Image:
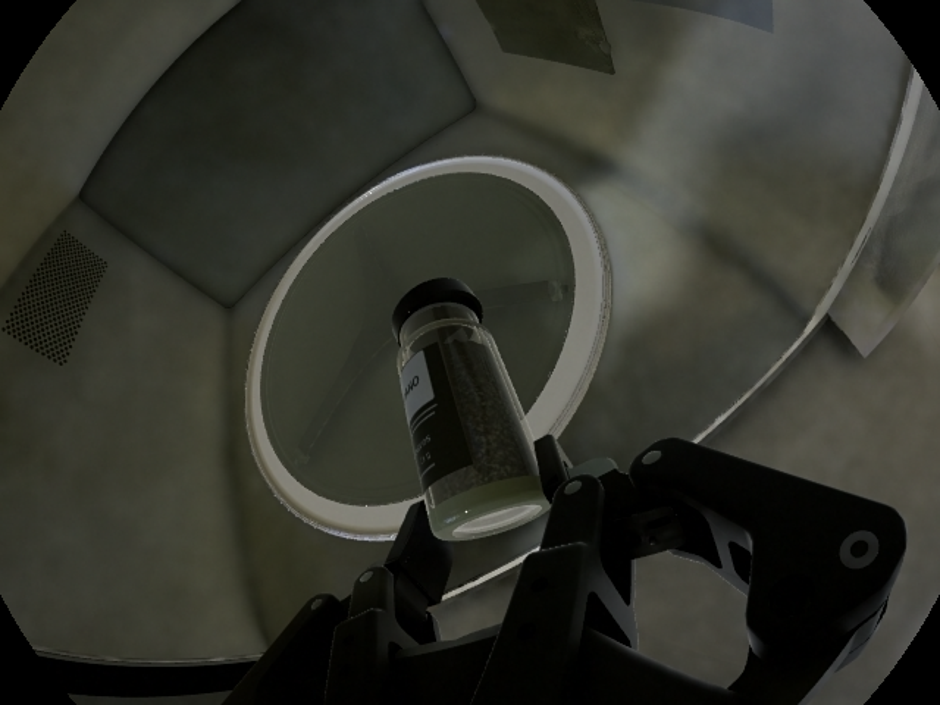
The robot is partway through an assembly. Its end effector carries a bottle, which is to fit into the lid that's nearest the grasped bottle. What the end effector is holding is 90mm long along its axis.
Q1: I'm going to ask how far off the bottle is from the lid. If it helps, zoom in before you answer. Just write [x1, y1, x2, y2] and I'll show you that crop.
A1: [270, 130, 640, 500]
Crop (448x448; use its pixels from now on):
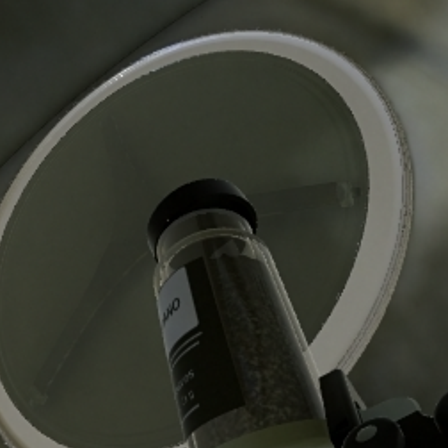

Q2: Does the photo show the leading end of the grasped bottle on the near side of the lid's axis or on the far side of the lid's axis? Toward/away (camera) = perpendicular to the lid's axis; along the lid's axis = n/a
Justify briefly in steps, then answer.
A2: Leading end at [205, 245], lid at [208, 240]
Gap along the axis ≈ 5.7 mm
Pushed straight in, it lands at [199, 236]
Its miss has a component of 7.6 px to the near side
Scale that way ≈ 1.72 px/mm
Offset = 7.6 / 1.72 = 4.4 mm
Answer: Near side

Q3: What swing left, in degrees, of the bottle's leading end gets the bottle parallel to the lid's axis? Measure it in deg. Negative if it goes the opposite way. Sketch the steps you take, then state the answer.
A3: Leading end at [205, 245]
50 mm back along its center line: [238, 357]
If it were straight, that would be at [266, 347]
The difference has a component of 29.2 px left
At about 3.16 px/mm, that's 29.2 / 3.16 = 9.2 mm
Its tail end leans asin(9.2 / 50) = 11° that way, so its leading end points right
Answer: 11
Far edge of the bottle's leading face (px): [221, 272]
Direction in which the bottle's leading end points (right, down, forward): [-0.26, -0.73, 0.63]
